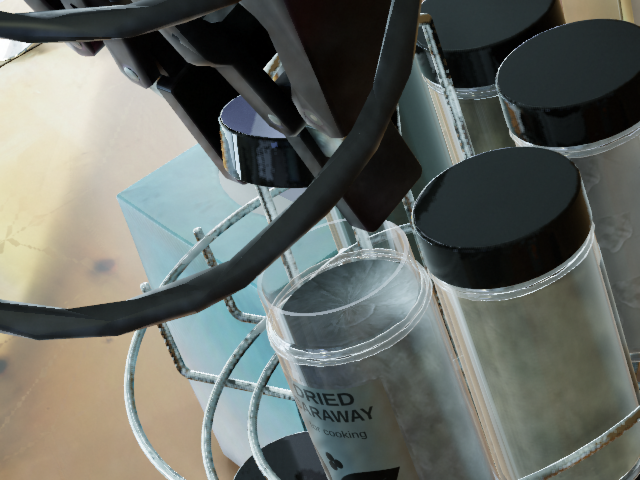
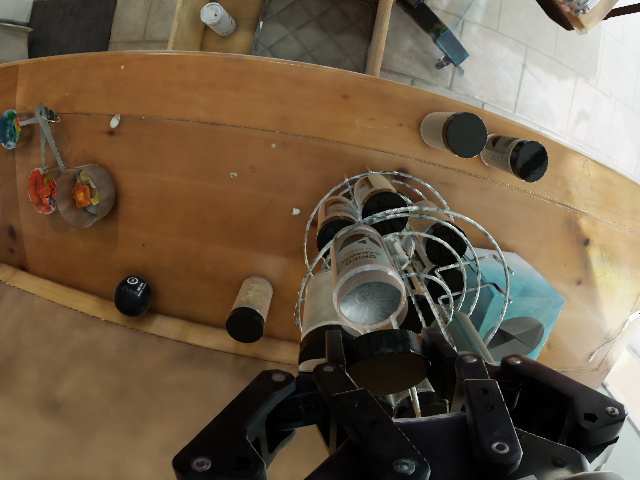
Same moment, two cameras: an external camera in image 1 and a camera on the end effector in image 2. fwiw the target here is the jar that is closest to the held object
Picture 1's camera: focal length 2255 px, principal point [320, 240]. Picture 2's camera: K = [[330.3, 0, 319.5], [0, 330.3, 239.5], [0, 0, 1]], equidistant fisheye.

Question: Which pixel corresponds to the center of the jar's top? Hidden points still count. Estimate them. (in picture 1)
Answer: [332, 264]
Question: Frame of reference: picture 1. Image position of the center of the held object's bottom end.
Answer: [312, 154]
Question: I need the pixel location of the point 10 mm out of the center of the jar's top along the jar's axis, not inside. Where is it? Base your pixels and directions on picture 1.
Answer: [320, 233]
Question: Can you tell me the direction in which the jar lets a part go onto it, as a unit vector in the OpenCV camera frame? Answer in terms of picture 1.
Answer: [0.30, 0.79, 0.54]
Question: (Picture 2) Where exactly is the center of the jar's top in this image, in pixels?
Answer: [373, 311]
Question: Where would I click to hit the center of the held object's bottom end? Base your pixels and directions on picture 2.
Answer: [382, 355]
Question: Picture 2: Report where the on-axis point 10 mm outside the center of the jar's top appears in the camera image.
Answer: [375, 321]
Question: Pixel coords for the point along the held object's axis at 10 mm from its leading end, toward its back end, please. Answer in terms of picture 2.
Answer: [385, 372]
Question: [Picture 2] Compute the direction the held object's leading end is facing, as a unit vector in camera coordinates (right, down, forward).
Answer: [-0.01, -0.61, 0.79]
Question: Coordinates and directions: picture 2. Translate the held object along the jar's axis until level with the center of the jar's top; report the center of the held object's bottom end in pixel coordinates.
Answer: [375, 321]
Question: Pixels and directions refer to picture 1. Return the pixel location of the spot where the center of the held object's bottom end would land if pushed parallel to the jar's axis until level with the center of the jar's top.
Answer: [347, 247]
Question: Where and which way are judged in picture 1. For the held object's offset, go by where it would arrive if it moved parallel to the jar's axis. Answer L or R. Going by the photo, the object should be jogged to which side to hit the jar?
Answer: L
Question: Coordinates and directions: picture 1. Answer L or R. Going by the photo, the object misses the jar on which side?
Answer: R
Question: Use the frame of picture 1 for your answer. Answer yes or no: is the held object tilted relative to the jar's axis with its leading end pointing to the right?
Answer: no
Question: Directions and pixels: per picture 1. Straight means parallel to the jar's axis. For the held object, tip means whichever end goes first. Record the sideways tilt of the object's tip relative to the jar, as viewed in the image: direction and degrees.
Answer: Left, 13°
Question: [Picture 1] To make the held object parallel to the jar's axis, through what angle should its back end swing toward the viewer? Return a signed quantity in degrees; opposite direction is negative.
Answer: 9
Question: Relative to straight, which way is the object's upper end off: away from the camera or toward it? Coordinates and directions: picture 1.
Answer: Its upper end is off away from the camera.
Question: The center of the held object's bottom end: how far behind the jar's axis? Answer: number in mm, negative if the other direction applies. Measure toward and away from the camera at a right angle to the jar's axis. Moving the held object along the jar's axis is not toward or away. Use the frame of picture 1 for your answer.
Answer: 5.1
